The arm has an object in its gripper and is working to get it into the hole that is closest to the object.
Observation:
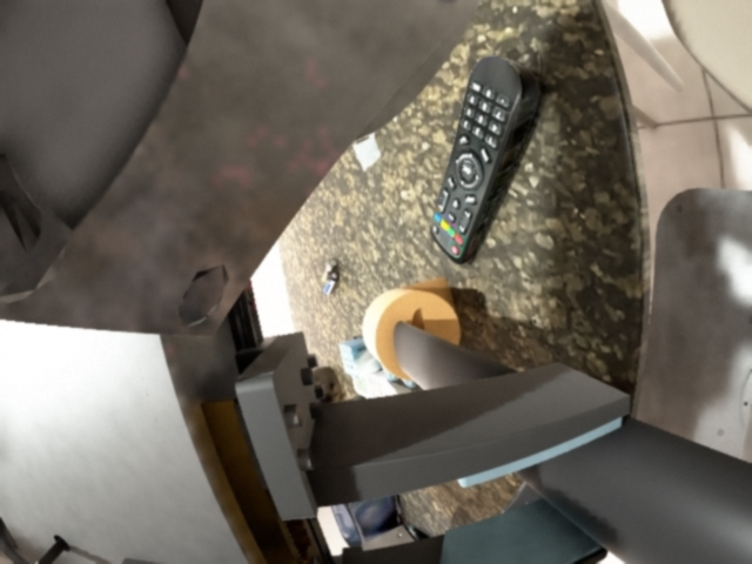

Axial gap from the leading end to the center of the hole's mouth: 2.3 mm
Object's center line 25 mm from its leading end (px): (410, 357)
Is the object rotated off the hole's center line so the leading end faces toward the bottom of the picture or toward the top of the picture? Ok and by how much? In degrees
Down, 0.1°
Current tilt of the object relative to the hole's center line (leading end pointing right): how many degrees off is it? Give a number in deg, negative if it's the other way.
0.9
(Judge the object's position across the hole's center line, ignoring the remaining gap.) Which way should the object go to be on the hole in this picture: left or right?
right
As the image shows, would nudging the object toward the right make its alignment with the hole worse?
No
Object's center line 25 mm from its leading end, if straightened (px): (411, 357)
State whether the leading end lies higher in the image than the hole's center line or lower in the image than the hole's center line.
Lower
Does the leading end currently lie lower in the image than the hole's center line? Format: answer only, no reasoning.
Yes
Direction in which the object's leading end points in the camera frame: [-0.20, -0.02, 0.98]
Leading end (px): (400, 349)
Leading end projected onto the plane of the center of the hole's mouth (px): (399, 348)
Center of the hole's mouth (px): (419, 337)
